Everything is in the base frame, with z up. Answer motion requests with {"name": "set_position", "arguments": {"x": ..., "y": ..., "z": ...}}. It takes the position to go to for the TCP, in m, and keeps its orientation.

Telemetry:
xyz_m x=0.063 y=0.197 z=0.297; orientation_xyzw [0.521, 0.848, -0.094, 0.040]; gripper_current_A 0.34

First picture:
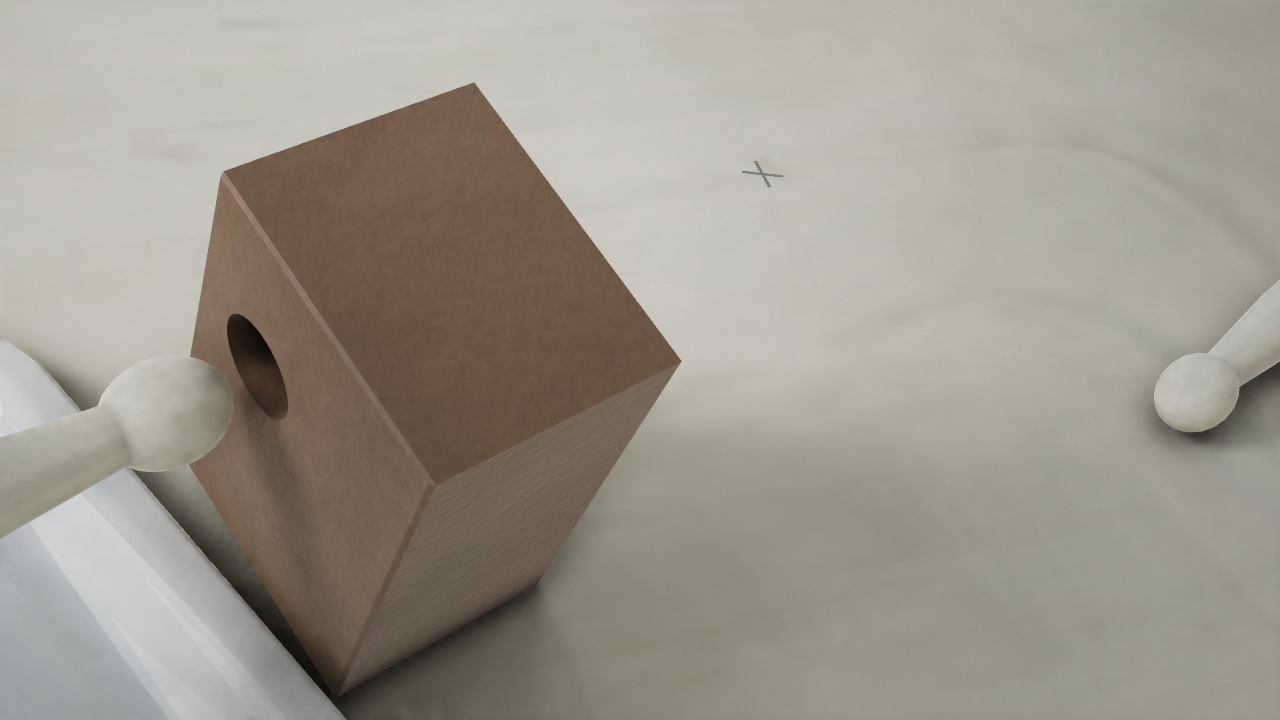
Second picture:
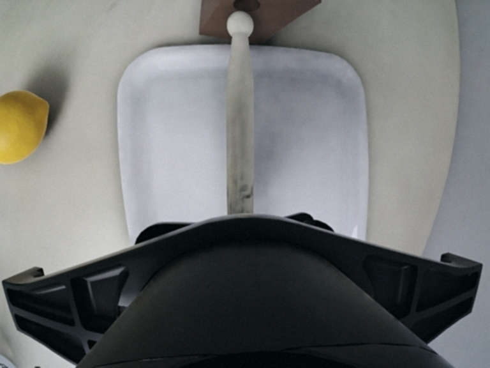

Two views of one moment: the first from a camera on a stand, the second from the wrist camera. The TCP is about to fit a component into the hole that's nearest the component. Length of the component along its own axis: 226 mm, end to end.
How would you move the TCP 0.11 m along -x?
{"name": "set_position", "arguments": {"x": -0.047, "y": 0.197, "z": 0.297}}
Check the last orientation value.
[0.521, 0.848, -0.094, 0.040]
